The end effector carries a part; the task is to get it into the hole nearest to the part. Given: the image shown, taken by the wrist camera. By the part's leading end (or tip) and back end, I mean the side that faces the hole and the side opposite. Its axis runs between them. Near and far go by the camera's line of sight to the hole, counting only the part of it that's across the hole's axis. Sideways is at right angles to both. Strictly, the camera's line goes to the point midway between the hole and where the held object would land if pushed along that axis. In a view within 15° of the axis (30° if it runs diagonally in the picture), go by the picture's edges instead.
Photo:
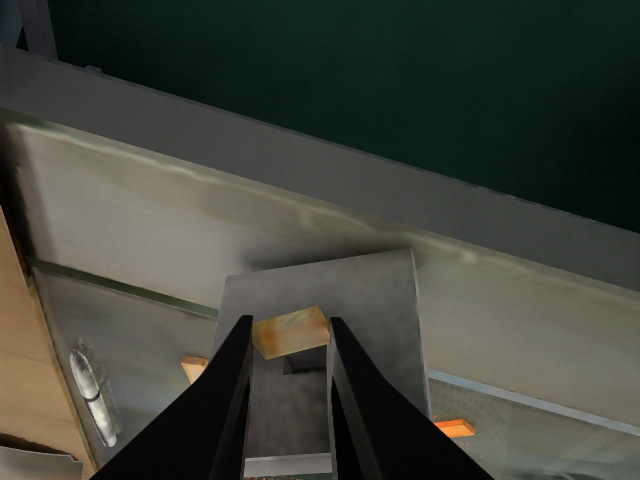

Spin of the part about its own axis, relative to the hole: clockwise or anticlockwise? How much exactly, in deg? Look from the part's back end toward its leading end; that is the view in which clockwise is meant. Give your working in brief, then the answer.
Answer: Across its leading end, its midline runs from (265, 354) to (333, 336)
Matched to the hole, that would run from (266, 350) to (334, 340)
So it's rolled about 6° anticlockwise
Final answer: 6 deg anticlockwise

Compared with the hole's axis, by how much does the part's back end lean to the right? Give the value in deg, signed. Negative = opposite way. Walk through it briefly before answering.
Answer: Leading end at (299, 345)
10 mm back along its center line: (285, 325)
If it were straight, that would be at (287, 324)
The difference has a component of 2.6 px to the left
At about 4.02 px/mm, that's 2.6 / 4.02 = 0.6 mm
Its back end leans asin(0.6 / 10) = 3° that way, so its leading end points to the right
Final answer: -3
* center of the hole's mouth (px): (320, 361)
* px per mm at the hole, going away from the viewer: 3.0
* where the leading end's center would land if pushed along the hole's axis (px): (312, 368)
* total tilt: 4 deg
